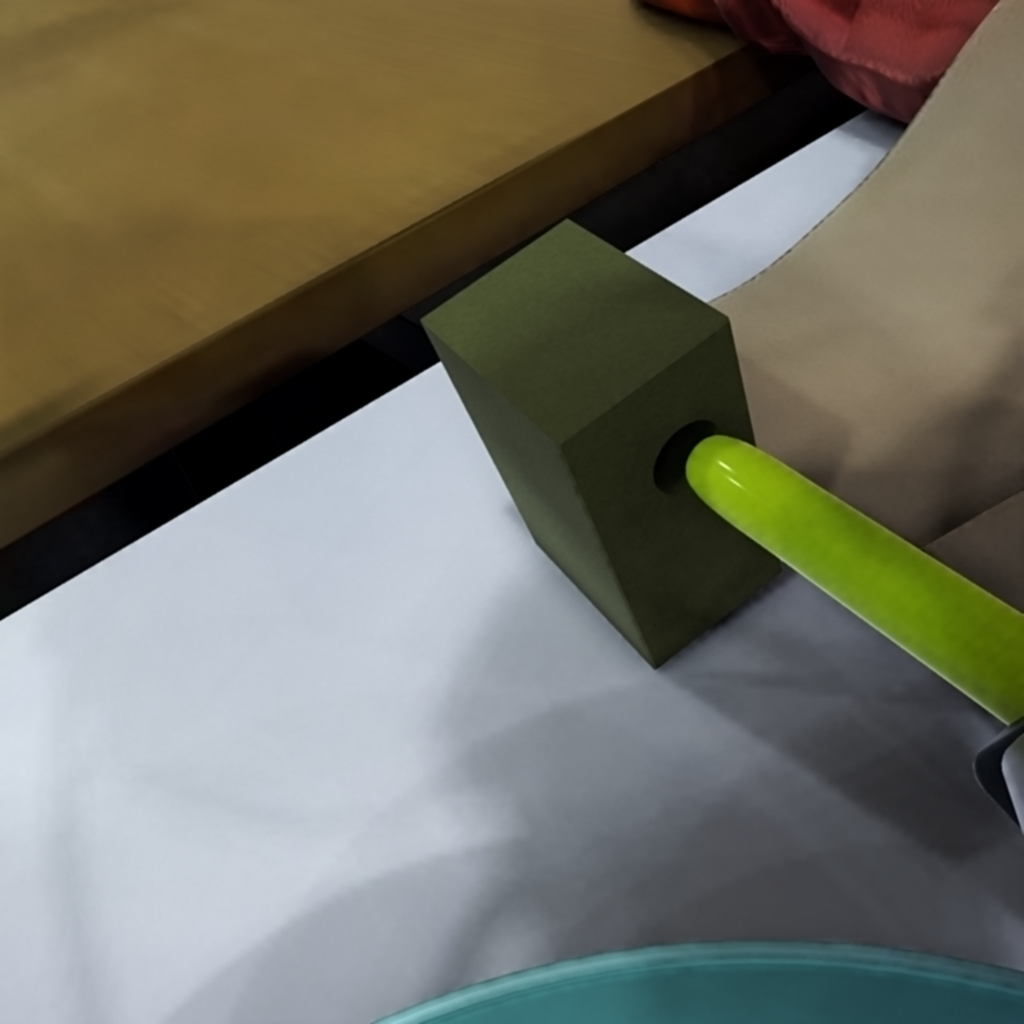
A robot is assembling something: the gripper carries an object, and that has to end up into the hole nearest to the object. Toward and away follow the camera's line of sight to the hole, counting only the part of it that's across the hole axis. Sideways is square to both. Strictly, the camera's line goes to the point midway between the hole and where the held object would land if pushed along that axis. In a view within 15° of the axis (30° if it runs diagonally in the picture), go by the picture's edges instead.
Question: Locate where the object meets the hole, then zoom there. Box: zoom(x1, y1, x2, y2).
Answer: zoom(590, 310, 970, 690)
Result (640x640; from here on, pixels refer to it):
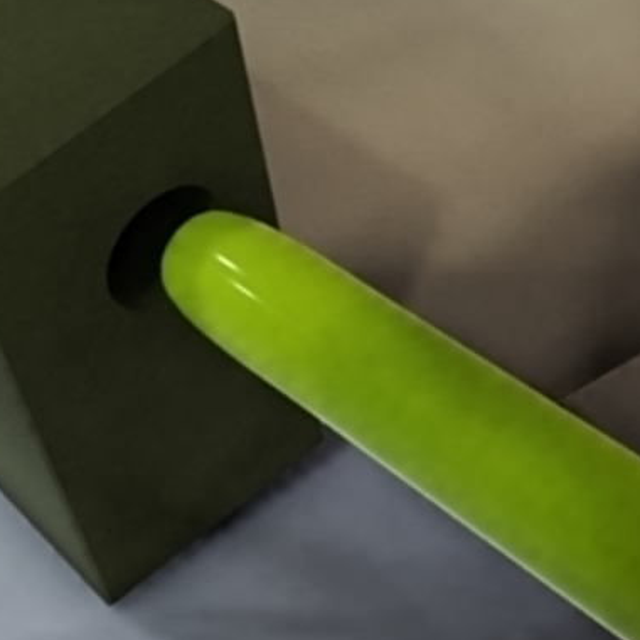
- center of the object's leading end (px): (189, 248)
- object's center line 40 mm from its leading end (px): (545, 486)
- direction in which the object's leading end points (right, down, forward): [-0.56, -0.50, 0.66]
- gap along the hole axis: 4.1 mm
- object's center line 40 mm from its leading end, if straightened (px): (520, 506)
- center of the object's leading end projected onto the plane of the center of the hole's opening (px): (162, 227)
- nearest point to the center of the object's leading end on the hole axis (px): (191, 270)
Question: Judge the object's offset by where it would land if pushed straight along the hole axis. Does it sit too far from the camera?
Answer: No.
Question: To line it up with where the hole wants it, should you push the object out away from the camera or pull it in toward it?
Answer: Push out
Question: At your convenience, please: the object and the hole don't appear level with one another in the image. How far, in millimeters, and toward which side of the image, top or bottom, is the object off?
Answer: Toward the top, 1.5 mm
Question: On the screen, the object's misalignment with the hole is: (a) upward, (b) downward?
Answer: (a) upward
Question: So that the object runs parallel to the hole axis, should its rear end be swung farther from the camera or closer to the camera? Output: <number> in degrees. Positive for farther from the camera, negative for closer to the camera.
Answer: -2
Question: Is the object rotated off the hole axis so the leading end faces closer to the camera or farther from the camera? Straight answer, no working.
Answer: closer
